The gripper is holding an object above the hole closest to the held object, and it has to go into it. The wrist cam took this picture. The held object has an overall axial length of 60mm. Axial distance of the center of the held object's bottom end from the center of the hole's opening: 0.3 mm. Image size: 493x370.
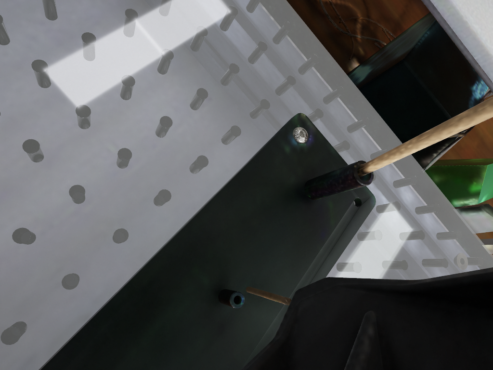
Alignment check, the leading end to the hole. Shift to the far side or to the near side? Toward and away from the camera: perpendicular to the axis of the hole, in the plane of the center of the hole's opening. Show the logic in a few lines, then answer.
Leading end at (248, 289), hole at (237, 300)
Gap along the axis ≈ 0.3 mm
Pushed straight in, it lands at (247, 289)
Its miss has a component of 7.9 px to the far side
Scale that way ≈ 2.27 px/mm
Offset = 7.9 / 2.27 = 3.5 mm
Answer: Near side
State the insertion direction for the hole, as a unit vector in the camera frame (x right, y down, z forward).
[-0.40, 0.20, 0.89]
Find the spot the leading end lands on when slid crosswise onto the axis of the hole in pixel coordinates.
(237, 300)
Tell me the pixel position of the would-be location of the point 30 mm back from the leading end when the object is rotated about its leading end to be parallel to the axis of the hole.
(285, 296)
